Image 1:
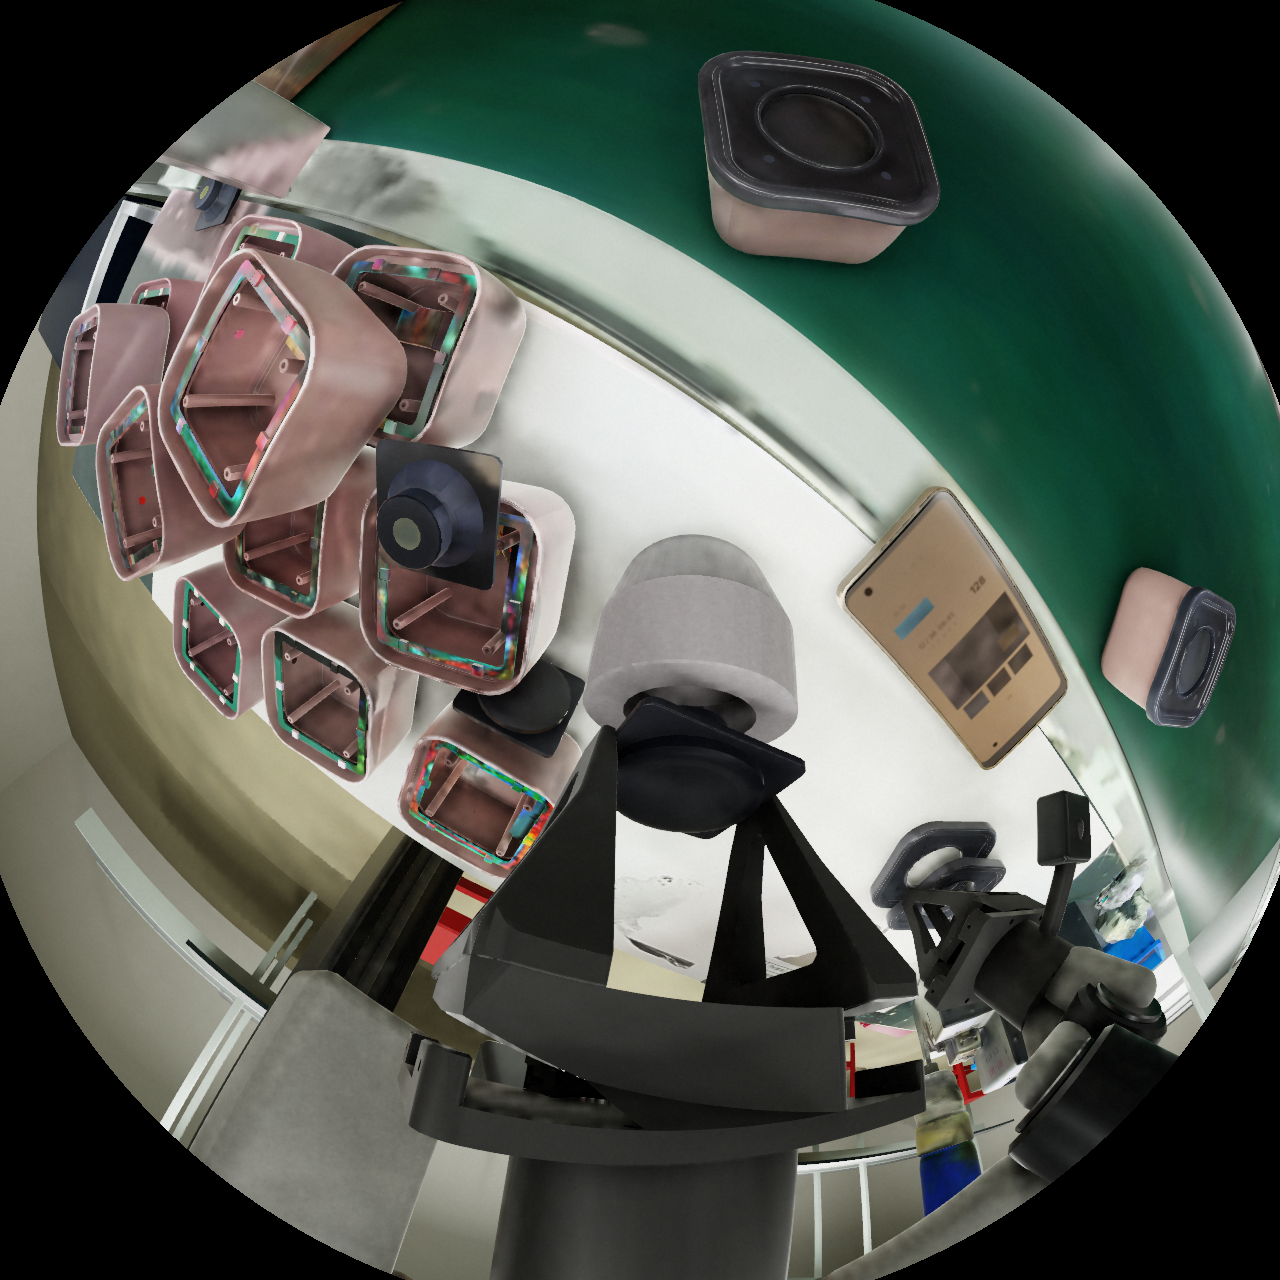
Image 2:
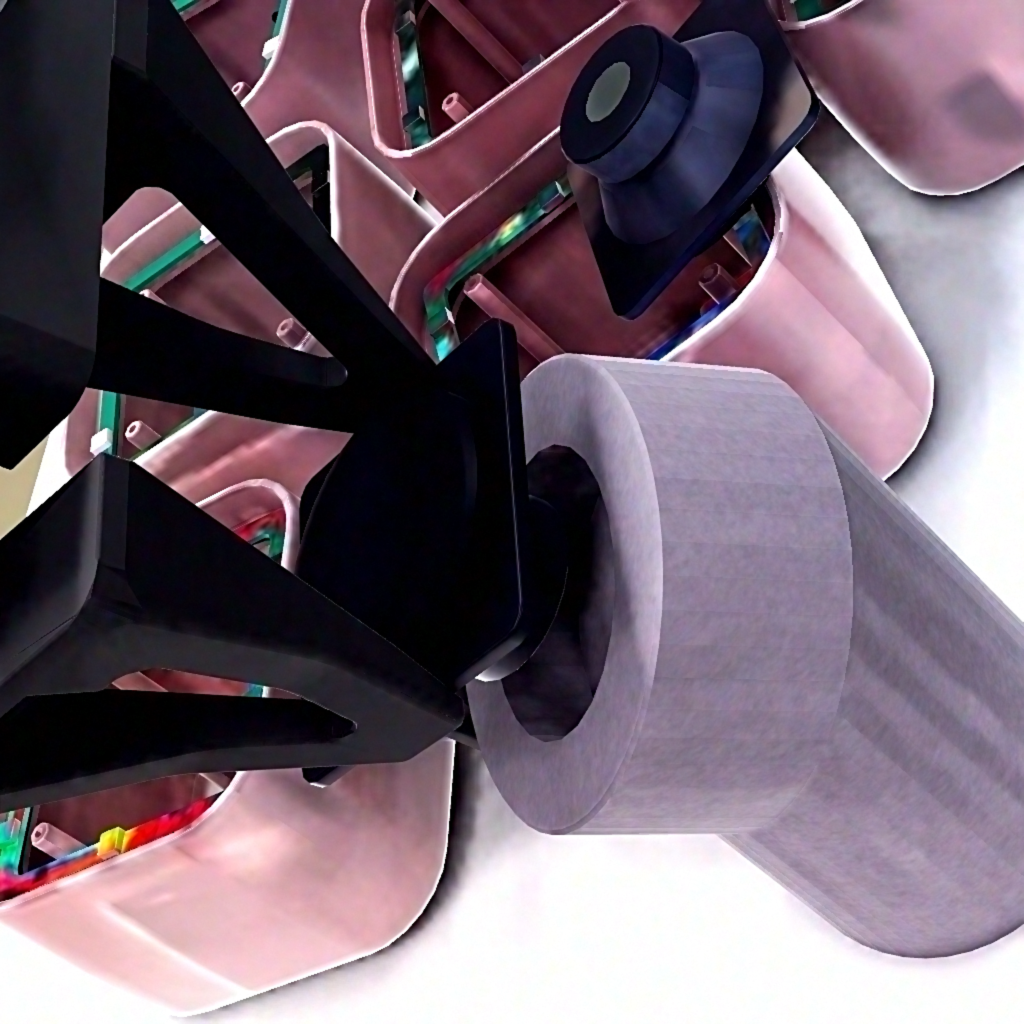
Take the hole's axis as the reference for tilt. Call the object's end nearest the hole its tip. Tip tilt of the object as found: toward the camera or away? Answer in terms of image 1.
As found, the tip is tilted 18° away from the camera.
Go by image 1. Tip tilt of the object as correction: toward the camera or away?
As correction, the tip should be tilted 18° toward the camera.
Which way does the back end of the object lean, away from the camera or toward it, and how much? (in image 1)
Toward the camera, 18 degrees.
